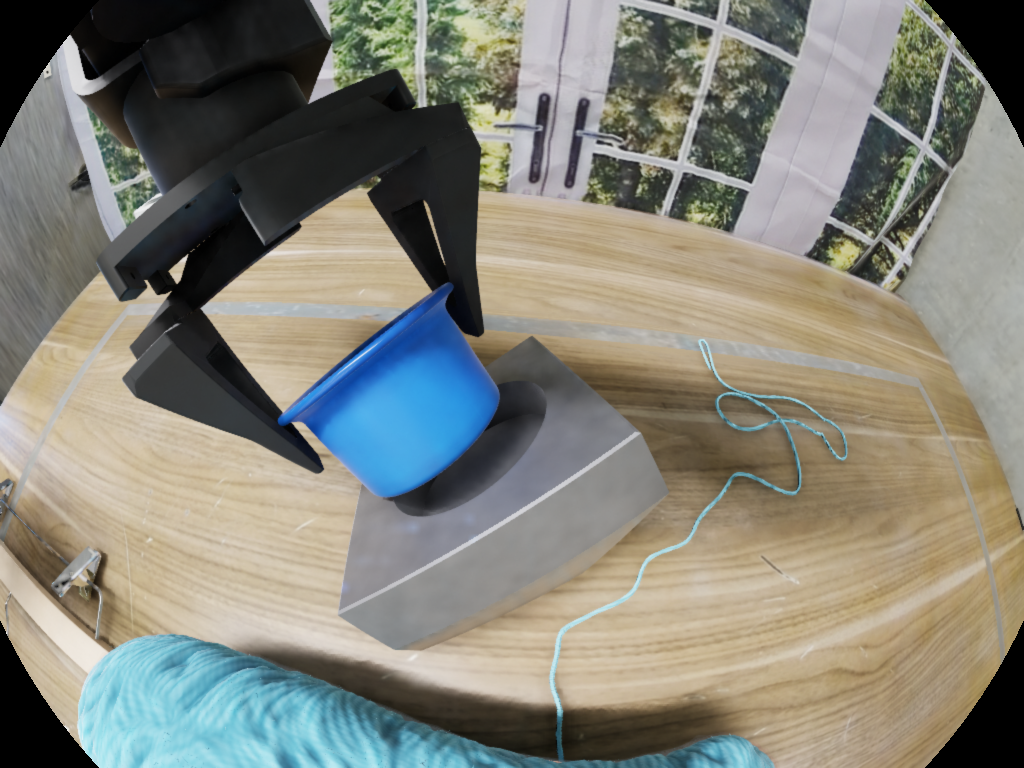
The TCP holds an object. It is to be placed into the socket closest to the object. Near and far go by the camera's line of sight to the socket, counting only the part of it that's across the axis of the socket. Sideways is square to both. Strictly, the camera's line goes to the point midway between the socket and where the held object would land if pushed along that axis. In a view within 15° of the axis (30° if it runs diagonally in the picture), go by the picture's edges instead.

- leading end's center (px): (434,439)
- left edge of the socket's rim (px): (393,500)
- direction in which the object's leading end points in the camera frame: [0.55, 0.77, 0.33]
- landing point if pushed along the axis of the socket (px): (439,445)
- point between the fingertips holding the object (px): (397,396)

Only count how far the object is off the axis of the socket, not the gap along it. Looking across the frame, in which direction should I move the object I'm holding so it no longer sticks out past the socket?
To the right.

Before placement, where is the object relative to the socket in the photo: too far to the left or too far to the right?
It's too far to the left.
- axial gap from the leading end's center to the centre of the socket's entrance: 3 mm

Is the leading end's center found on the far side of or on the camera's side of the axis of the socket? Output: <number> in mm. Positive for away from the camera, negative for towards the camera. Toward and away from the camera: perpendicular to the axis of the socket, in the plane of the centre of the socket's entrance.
+12

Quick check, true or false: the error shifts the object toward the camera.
False
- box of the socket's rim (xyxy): [393, 380, 546, 516]
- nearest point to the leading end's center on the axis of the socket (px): (458,435)

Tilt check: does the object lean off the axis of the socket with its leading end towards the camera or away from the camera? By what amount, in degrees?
4° towards

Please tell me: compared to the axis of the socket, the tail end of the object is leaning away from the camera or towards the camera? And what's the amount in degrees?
4° away
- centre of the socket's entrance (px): (464,441)
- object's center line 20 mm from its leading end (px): (402,401)
